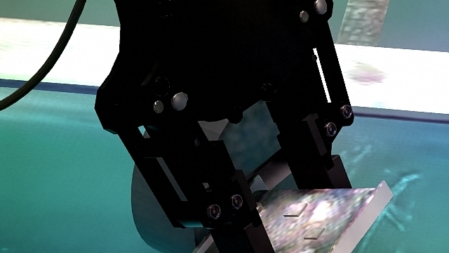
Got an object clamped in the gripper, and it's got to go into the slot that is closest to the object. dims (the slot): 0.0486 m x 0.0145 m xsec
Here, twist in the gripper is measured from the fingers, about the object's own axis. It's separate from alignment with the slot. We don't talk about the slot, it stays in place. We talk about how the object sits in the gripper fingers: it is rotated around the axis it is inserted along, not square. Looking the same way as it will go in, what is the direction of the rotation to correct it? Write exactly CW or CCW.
CW

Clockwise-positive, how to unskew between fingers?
+13°

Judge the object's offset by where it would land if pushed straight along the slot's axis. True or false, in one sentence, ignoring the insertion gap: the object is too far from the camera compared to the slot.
False, it is not too far from the camera.

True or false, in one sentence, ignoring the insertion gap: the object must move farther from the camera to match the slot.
True, it must move farther from the camera.

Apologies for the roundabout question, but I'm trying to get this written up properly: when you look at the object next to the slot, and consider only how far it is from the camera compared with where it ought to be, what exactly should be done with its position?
Move it farther from the camera

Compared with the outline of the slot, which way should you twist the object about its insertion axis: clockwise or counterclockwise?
Twist it clockwise.

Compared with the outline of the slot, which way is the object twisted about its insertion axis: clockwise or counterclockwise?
It's twisted counterclockwise.

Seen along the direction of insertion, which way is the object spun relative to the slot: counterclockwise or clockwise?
It's spun counterclockwise.

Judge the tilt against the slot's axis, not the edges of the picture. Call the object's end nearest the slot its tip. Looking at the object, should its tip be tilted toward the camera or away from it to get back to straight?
toward

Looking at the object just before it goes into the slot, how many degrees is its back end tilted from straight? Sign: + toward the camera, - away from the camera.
+20°

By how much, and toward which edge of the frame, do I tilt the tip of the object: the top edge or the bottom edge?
16° toward the top edge

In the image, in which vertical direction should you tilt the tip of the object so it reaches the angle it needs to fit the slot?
Up

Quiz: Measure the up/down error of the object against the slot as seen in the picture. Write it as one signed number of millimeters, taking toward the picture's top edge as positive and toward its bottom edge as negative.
-20 mm

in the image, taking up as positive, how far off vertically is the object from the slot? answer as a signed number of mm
-20 mm
